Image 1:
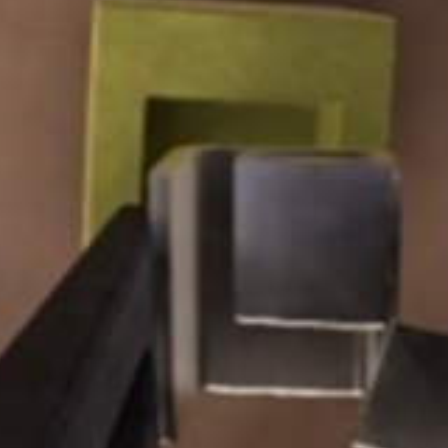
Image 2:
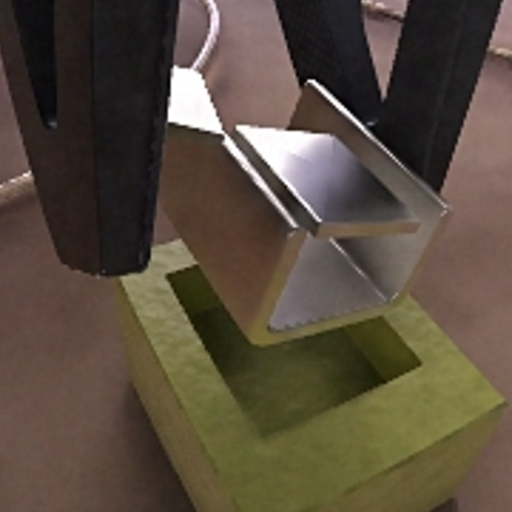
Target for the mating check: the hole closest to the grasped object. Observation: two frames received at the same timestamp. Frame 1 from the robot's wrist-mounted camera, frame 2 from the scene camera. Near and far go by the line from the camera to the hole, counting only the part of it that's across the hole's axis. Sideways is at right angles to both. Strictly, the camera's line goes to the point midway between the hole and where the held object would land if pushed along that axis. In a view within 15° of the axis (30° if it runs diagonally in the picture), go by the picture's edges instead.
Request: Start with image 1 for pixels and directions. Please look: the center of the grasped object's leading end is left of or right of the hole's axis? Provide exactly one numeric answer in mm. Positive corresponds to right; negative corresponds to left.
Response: 1.0
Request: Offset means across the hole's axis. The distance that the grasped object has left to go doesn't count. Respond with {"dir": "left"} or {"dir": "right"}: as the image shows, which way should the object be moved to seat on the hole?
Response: {"dir": "left"}
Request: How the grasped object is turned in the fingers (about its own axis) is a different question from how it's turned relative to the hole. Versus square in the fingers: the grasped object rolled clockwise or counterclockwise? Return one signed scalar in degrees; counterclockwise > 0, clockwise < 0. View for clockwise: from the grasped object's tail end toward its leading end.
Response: -0.2
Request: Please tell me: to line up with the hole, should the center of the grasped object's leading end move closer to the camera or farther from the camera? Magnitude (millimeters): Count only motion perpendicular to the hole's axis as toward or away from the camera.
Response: 4.4 mm closer
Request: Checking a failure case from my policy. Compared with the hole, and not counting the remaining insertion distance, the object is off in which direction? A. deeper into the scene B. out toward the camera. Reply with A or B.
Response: A
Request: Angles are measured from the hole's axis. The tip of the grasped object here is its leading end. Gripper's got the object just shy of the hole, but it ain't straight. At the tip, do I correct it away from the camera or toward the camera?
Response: Toward
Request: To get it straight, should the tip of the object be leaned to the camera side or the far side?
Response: Lean it 10.4° to the camera side.
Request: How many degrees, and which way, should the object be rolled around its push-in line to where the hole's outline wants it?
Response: 2.9° clockwise.
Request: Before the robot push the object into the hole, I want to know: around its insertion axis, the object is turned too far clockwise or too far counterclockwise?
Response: Too far counterclockwise
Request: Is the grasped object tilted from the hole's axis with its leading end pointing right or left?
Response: right
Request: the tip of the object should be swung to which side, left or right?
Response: left
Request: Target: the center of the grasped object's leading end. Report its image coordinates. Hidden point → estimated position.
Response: (282, 271)
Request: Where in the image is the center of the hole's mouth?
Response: (238, 217)
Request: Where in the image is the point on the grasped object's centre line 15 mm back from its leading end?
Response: (275, 311)
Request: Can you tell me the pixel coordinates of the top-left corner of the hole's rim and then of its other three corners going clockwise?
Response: (144, 95), (342, 103), (326, 324), (135, 325)
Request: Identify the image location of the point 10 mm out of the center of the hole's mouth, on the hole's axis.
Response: (252, 239)
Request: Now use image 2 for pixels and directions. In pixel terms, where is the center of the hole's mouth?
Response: (288, 320)
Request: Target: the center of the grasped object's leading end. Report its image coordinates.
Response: (263, 248)
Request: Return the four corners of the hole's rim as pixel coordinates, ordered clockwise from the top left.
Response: (163, 274), (309, 228), (424, 364), (260, 440)
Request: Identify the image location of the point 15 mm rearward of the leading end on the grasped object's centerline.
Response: (299, 158)
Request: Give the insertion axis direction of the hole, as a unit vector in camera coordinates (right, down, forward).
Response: [-0.11, 0.82, 0.57]
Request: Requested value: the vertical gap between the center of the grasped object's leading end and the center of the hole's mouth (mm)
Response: 13.7
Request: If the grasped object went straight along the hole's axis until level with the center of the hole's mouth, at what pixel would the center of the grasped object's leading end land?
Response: (259, 313)
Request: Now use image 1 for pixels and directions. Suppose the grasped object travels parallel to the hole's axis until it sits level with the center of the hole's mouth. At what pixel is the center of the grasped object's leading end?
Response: (261, 238)
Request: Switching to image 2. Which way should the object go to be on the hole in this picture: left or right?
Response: right
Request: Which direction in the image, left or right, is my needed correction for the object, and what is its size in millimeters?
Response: Right, 4.4 mm
